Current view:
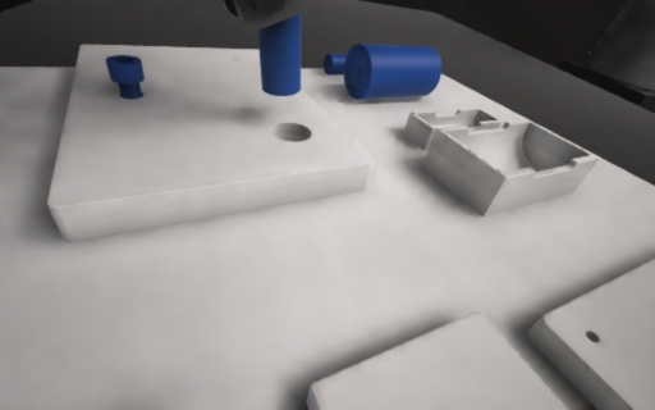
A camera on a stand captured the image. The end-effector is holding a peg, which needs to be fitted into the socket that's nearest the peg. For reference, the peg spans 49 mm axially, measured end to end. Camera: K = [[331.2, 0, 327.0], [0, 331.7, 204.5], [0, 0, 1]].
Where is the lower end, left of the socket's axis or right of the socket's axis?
left

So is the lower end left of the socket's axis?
yes

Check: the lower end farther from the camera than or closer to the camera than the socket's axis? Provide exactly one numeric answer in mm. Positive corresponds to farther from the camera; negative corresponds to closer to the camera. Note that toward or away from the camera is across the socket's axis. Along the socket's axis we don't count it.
10

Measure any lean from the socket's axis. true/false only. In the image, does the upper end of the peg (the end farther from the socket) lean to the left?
true

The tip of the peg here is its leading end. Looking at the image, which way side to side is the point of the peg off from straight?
Right

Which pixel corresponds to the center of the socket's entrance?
(291, 131)

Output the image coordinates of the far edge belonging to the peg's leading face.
(282, 83)

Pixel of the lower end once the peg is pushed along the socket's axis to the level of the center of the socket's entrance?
(279, 120)
